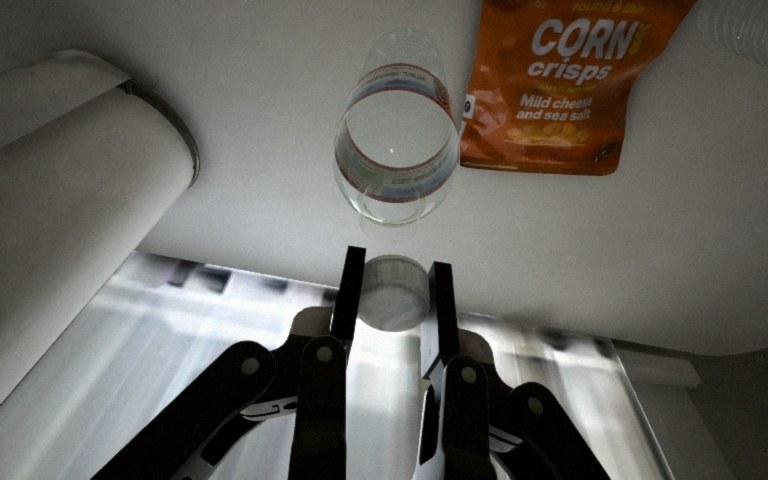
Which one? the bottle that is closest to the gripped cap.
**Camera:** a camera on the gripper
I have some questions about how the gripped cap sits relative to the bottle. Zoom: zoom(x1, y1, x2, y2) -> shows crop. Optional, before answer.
zoom(270, 100, 510, 340)
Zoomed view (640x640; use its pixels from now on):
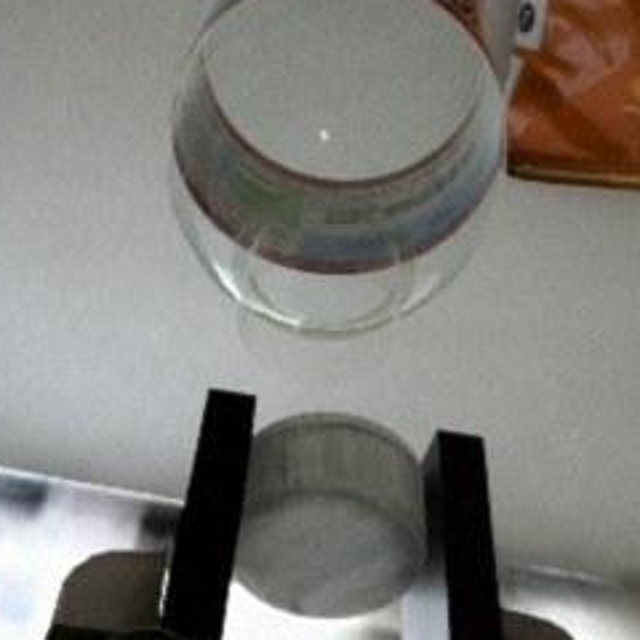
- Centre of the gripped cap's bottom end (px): [328, 484]
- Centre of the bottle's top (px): [323, 273]
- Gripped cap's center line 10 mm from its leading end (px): [325, 535]
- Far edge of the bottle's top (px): [318, 342]
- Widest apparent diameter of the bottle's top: 184 px
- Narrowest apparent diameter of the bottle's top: 146 px
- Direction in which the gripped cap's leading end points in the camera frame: [0.05, -0.62, 0.79]
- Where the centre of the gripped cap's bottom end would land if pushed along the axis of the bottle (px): [337, 346]
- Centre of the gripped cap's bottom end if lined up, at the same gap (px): [310, 411]
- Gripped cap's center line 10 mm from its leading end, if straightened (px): [324, 540]
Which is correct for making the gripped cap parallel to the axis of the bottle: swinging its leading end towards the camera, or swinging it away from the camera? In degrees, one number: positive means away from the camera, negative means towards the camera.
-6
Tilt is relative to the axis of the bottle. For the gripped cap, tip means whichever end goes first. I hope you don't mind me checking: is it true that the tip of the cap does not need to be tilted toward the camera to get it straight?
No
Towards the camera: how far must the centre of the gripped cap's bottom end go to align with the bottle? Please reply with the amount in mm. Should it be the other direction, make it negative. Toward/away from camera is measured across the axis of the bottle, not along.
15.5
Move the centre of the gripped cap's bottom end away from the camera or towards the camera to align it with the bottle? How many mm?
15.5 mm towards
